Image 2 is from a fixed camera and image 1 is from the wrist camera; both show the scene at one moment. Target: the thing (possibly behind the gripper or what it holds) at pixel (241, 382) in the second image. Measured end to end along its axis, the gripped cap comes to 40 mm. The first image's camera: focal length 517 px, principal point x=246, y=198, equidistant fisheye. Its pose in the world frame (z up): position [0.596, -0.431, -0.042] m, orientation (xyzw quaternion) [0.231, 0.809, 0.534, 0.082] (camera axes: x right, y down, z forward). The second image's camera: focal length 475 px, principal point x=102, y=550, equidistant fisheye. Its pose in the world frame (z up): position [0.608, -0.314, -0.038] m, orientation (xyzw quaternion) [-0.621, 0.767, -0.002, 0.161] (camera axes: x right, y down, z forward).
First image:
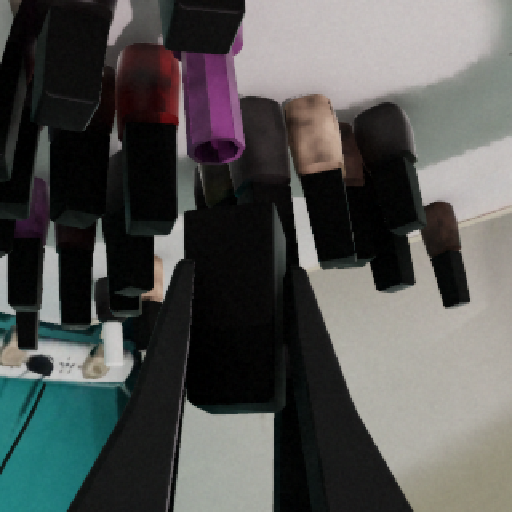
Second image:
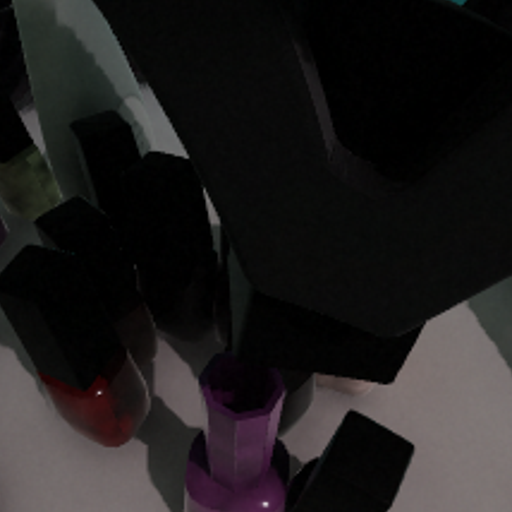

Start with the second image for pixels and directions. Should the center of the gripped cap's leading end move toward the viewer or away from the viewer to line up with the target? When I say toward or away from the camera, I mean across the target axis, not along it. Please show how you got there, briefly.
The second image: leading end at x=309, y=311, target at x=241, y=382
The first image: leading end at x=237, y=227, target at x=215, y=151
Let g be the gap along the axis, d the offset away from the second image's camera, and s the offset to the right in the second image
s ≈ 8.6 mm
In the second image it looks 9.6 mm out along the axis: 0.53 g + 0.85 d - 0.08 s = 9.6
In the first image it looks 17.3 mm out along the axis: 0.86 g + 0.03 d - 0.5 s = 17.3
Solving: g = 25.2 mm, d = -3.6 mm
Final answer: away
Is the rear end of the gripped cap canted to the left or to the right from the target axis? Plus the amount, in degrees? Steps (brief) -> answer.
Leading end at x=309, y=311
20 mm back along its center line: x=352, y=174
If it were straight, that would be at x=328, y=178
The difference has a component of 26.3 px to the right
At about 10.75 px/mm, that's 26.3 / 10.75 = 2.4 mm
Its rear end leans asin(2.4 / 20) = 7° that way, so its leading end points to the left
Final answer: right, 7 degrees
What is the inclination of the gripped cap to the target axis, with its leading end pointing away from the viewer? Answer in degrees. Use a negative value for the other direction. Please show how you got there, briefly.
Leading end at x=309, y=311
20 mm back along its center line: x=352, y=174
If it were straight, that would be at x=328, y=178
The difference has a component of 10.6 px away from the viewer
At about 5.57 px/mm, that's 10.6 / 5.57 = 1.9 mm
Its rear end leans asin(1.9 / 20) = 5° that way, so its leading end points toward the viewer
Final answer: -5
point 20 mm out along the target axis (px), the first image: x=223, y=222
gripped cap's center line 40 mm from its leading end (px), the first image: x=238, y=409
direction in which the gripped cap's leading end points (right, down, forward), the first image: [-0.01, -0.85, 0.52]
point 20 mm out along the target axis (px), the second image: x=242, y=307
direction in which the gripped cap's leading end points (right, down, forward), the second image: [0.10, 0.27, 0.96]
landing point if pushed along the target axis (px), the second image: x=289, y=407
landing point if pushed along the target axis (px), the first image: x=226, y=132
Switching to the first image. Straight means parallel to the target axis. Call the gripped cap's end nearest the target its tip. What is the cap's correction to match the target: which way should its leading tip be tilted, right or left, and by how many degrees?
Left, 6 degrees
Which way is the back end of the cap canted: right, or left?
It's canted left.
